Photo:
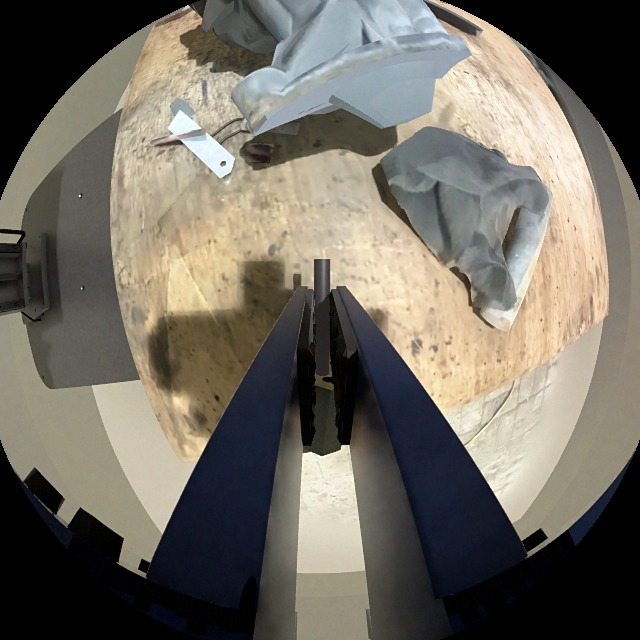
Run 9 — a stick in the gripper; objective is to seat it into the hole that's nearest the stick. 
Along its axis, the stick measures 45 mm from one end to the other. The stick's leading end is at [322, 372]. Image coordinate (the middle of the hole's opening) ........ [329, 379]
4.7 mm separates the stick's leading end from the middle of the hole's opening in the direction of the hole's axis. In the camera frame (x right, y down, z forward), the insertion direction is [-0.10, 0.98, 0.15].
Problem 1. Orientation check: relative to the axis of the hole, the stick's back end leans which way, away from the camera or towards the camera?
Towards

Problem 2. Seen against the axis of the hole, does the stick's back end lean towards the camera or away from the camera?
Towards

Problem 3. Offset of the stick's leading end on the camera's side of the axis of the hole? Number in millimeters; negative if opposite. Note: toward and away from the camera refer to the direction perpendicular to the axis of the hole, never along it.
+4.5

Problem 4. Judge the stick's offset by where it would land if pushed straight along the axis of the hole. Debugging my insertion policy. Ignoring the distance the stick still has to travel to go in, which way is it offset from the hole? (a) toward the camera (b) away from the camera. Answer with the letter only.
a
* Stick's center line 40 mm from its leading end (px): [322, 272]
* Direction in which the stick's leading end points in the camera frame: [0.01, 0.96, 0.28]
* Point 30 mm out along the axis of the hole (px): [337, 310]
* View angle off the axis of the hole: 67°
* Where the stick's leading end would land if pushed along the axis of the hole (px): [321, 382]
